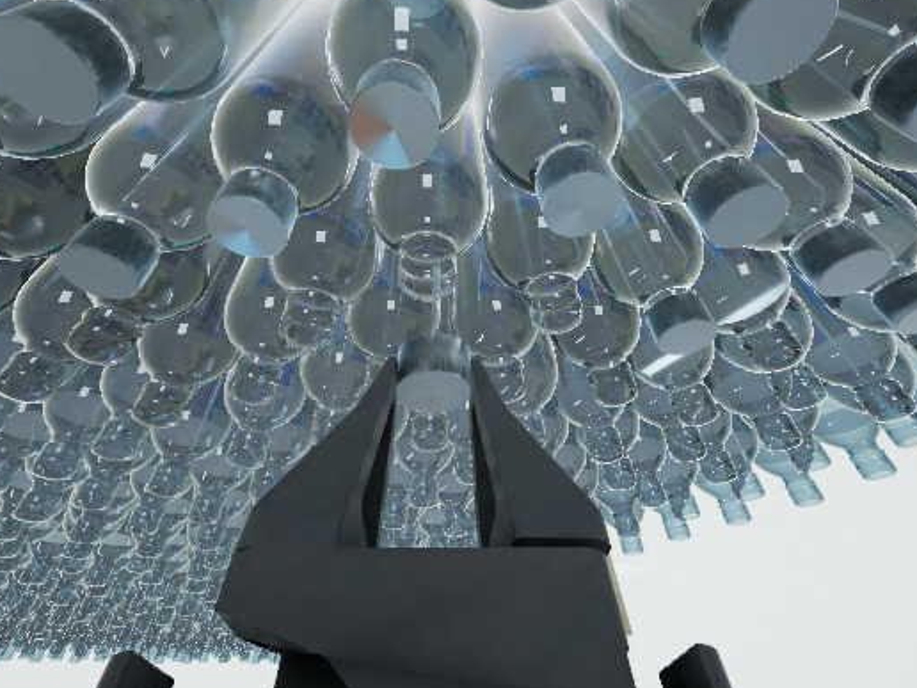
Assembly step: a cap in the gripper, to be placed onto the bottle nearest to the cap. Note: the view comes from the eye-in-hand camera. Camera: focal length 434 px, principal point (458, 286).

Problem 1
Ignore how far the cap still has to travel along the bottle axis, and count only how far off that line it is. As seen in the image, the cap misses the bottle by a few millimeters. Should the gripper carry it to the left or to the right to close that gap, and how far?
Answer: To the left, 3.6 mm

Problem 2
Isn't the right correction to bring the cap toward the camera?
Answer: Yes

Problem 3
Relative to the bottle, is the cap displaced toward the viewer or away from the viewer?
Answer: Away from the viewer
